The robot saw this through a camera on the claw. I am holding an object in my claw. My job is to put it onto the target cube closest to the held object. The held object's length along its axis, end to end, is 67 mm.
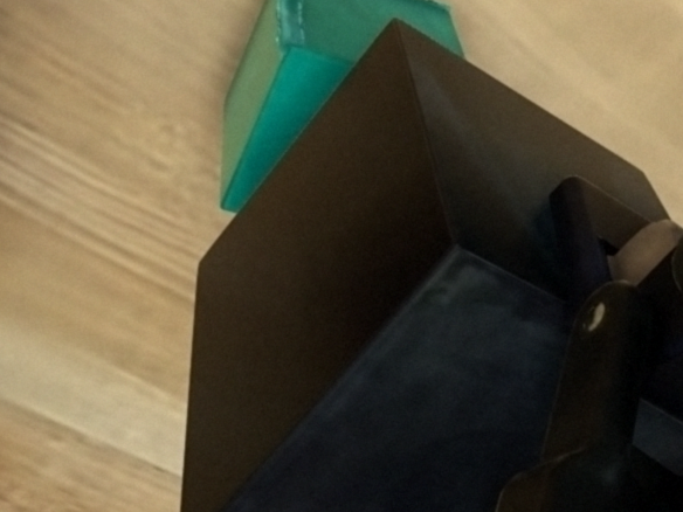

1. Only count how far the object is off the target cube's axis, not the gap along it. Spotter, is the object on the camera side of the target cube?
No

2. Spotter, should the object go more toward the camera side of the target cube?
Yes

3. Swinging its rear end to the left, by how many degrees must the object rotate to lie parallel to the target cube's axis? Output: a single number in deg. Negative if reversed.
0

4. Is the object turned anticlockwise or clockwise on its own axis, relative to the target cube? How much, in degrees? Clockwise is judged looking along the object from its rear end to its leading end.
14 deg clockwise

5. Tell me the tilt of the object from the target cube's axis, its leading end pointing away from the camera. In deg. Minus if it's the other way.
1

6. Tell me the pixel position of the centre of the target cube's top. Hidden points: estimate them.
(348, 155)

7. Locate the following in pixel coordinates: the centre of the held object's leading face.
(428, 215)

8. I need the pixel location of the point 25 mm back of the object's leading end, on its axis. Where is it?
(447, 296)

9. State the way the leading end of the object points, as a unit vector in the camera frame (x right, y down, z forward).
[-0.22, -0.48, 0.85]

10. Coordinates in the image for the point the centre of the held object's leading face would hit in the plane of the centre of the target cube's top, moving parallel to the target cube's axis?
(414, 157)
